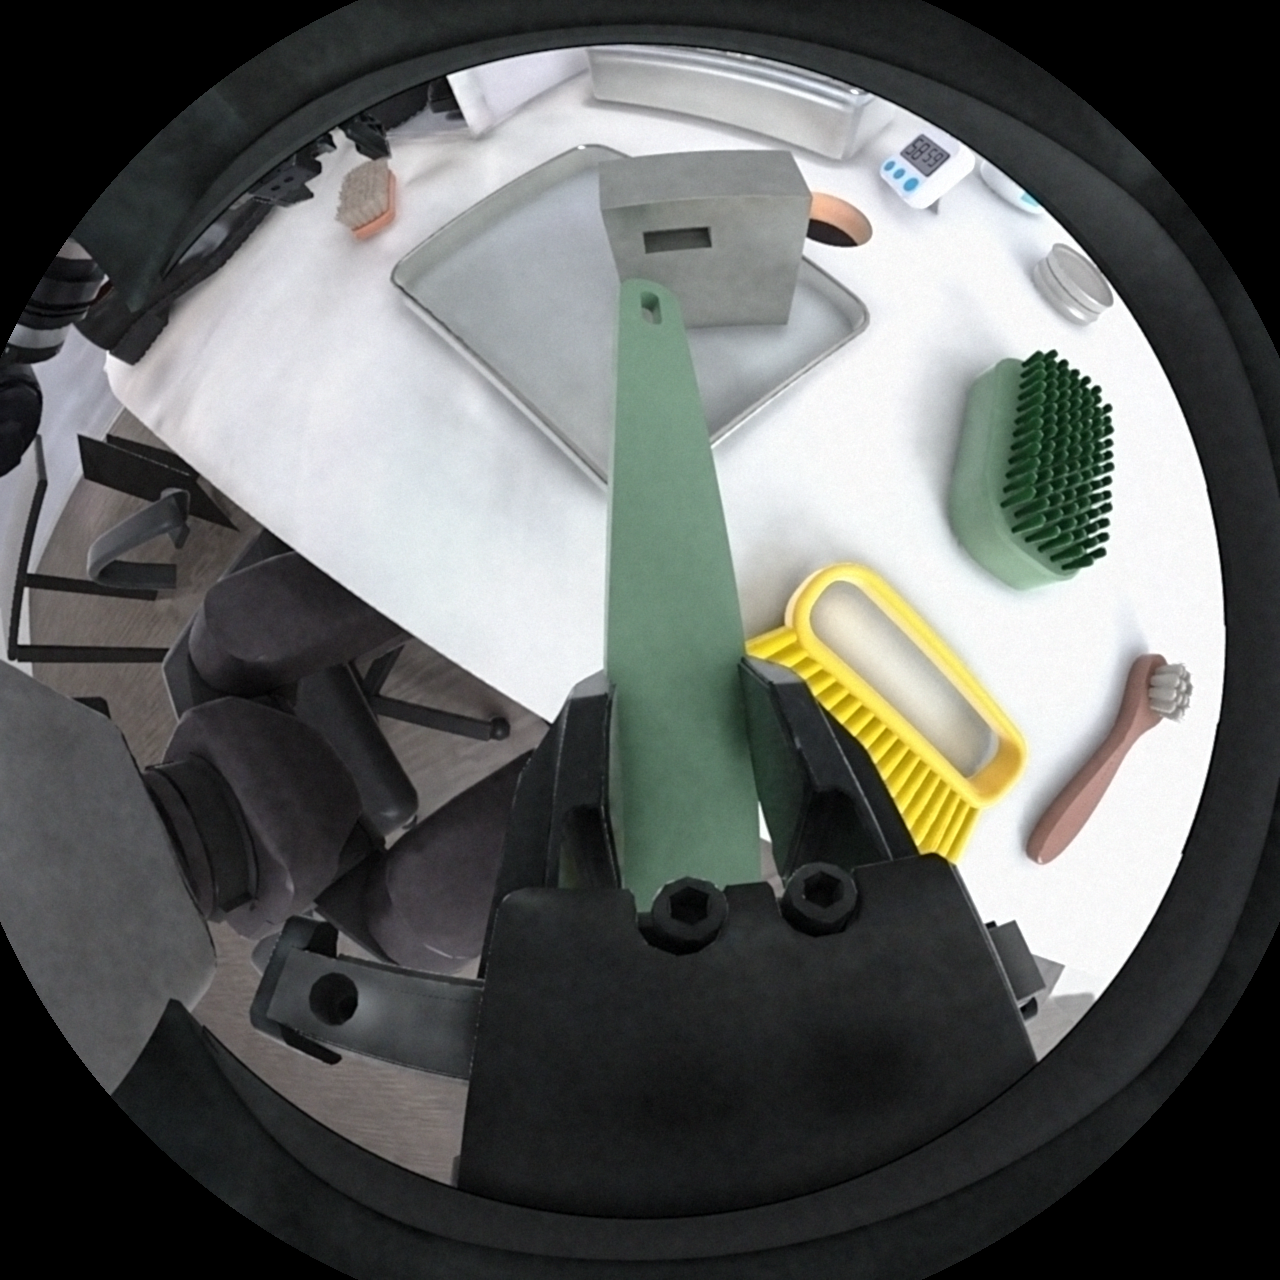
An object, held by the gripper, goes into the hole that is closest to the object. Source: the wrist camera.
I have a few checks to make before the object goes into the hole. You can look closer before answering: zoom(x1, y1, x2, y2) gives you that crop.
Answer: zoom(460, 130, 770, 440)
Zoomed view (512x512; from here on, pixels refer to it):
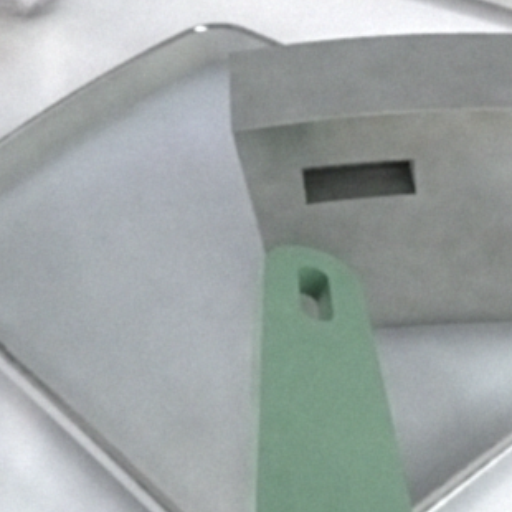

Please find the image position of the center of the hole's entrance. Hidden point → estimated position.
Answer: [359, 181]

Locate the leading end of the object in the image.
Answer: [304, 261]

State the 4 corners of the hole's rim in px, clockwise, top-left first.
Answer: [299, 168], [415, 158], [416, 195], [306, 204]

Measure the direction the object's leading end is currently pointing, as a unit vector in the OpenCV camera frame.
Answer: [-0.05, -0.96, 0.26]

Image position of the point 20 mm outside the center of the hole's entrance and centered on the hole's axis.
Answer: [368, 236]

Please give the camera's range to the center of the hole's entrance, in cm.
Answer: 20.1 cm

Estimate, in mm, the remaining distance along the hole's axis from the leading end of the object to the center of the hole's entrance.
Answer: 21.9 mm

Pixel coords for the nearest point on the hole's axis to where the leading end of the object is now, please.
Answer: [369, 242]

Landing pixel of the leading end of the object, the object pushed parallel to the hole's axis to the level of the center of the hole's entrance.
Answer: [298, 199]

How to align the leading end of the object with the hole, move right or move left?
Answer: Right

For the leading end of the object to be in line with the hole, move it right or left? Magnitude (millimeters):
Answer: Right, 14.3 mm

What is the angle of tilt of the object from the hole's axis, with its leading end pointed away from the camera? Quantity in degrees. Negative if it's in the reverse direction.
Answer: 13

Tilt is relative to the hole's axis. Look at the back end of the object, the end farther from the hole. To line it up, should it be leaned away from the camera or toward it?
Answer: Away

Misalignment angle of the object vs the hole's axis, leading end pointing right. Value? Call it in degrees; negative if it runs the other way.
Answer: -1

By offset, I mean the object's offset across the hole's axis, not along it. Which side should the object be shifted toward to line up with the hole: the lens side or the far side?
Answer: the lens side

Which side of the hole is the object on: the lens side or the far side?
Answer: the far side

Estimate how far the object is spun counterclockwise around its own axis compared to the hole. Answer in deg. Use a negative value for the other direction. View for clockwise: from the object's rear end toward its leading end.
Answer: -26

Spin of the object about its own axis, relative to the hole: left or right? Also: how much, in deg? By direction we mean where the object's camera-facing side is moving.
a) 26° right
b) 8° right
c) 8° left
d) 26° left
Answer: a

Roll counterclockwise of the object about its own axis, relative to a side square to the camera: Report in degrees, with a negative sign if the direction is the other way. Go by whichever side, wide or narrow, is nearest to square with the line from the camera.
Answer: -22
